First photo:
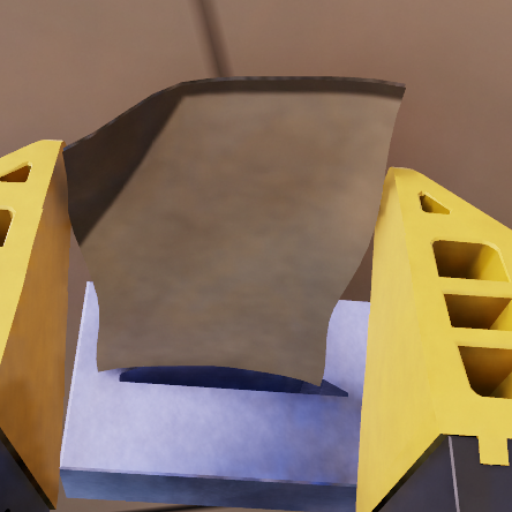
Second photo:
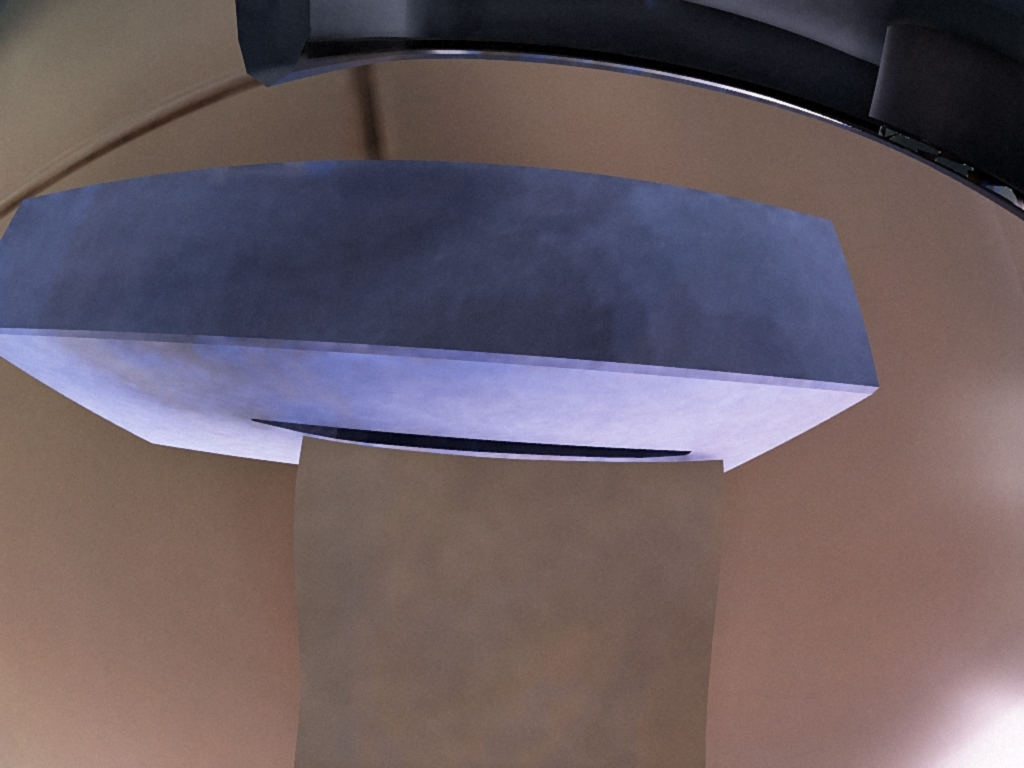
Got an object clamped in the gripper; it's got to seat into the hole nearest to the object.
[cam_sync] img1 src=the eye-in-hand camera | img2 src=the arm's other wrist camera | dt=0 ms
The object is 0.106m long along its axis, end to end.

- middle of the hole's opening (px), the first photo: (235, 377)
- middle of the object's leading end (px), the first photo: (209, 372)
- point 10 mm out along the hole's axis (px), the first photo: (238, 359)
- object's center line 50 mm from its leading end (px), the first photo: (224, 268)
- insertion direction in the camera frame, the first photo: [-0.09, 0.52, 0.85]
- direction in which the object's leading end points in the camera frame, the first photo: [-0.10, 0.50, 0.86]
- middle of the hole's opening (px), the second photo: (467, 445)
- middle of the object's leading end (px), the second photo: (517, 452)
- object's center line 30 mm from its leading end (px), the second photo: (502, 683)
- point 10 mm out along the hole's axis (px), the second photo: (461, 522)
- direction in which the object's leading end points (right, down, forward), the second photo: [0.06, -0.92, 0.39]
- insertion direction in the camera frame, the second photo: [0.05, -0.93, 0.37]
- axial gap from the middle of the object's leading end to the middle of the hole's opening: 0.2 mm
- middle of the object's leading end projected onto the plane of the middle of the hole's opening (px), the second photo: (517, 450)
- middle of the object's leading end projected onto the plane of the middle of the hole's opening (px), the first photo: (209, 372)
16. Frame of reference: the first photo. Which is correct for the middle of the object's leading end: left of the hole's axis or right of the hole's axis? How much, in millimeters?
left, 6.6 mm
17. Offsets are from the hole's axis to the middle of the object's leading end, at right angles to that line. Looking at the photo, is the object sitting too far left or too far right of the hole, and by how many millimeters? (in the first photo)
Too far left, 6.6 mm
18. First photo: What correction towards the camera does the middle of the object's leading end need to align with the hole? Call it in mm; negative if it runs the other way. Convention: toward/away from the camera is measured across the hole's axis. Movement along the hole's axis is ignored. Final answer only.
+0.4
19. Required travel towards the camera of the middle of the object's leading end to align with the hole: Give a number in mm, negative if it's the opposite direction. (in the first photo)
+0.4
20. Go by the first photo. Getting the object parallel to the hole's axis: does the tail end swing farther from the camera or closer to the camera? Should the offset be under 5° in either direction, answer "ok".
ok
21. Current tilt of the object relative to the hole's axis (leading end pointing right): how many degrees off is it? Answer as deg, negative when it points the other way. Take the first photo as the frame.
-1
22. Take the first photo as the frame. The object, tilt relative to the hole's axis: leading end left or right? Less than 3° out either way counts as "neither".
neither
